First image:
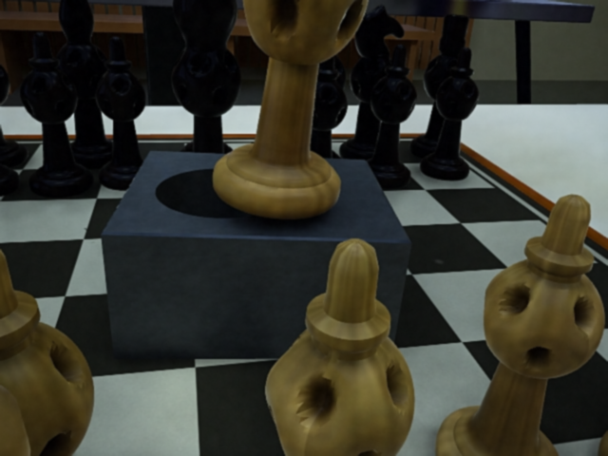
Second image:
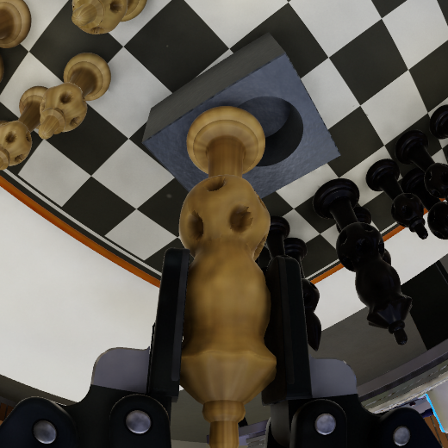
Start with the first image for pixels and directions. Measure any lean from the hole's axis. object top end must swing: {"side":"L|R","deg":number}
{"side":"L","deg":3.3}
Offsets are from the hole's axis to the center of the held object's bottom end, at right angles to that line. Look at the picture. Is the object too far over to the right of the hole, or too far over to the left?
right
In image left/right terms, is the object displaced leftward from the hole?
No
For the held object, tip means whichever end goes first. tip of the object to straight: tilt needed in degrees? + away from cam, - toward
-2.8°
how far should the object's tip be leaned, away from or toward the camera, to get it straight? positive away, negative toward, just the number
-2.8°
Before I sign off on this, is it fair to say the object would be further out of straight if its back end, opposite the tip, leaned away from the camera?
No
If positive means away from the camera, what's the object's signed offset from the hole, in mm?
-10 mm
